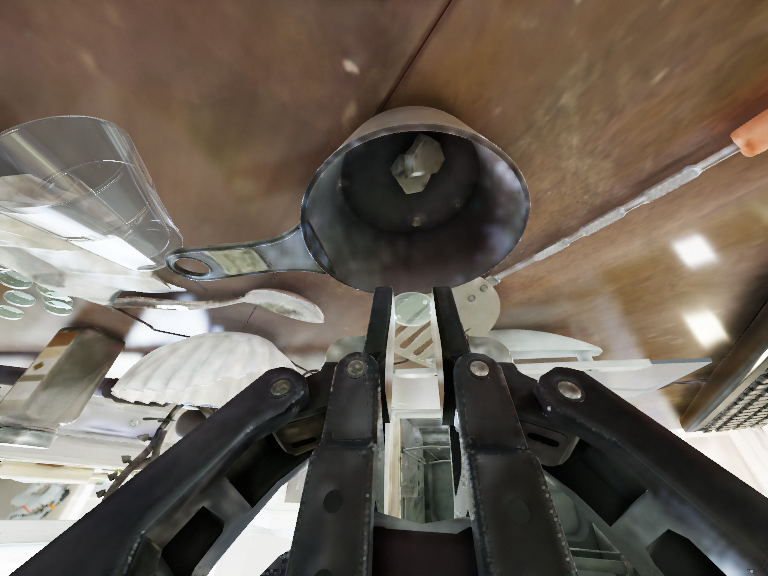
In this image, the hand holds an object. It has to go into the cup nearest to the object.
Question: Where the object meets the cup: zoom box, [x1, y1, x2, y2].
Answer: [240, 0, 710, 470]
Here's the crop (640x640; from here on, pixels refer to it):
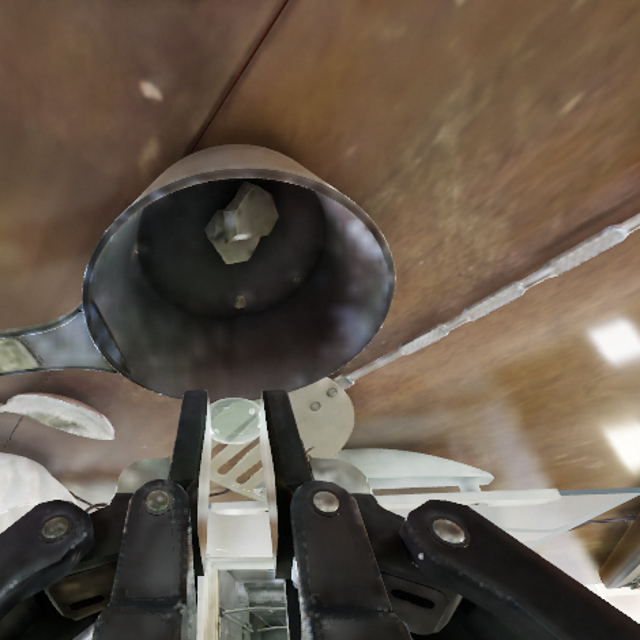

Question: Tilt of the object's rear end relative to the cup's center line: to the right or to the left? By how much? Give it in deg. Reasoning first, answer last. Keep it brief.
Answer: Leading end at (233, 411)
10 mm back along its center line: (234, 441)
If it were straight, that would be at (233, 440)
The difference has a component of 0.4 px to the right
At about 3.54 px/mm, that's 0.4 / 3.54 = 0.1 mm
Its rear end leans asin(0.1 / 10) = 1° that way, so its leading end points to the left
So: Right, 1°

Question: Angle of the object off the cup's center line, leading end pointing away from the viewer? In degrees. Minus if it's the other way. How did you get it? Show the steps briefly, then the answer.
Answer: Leading end at (233, 411)
10 mm back along its center line: (234, 441)
If it were straight, that would be at (233, 440)
The difference has a component of 0.3 px away from the viewer
At about 1.74 px/mm, that's 0.3 / 1.74 = 0.2 mm
Its rear end leans asin(0.2 / 10) = 1° that way, so its leading end points toward the viewer
So: -1

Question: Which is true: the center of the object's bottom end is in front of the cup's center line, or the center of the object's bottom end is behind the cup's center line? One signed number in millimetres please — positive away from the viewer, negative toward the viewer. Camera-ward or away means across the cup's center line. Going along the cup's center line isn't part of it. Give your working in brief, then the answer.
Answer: Leading end at (233, 411), cup at (233, 324)
Gap along the axis ≈ 20.5 mm
Pushed straight in, it lands at (233, 360)
Its miss has a component of 35.4 px away from the viewer
Scale that way ≈ 2.23 px/mm
Offset = 35.4 / 2.23 = 15.9 mm
So: 15.9
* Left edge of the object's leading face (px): (203, 411)
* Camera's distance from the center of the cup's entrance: 11.4 cm
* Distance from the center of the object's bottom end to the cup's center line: 15.9 mm
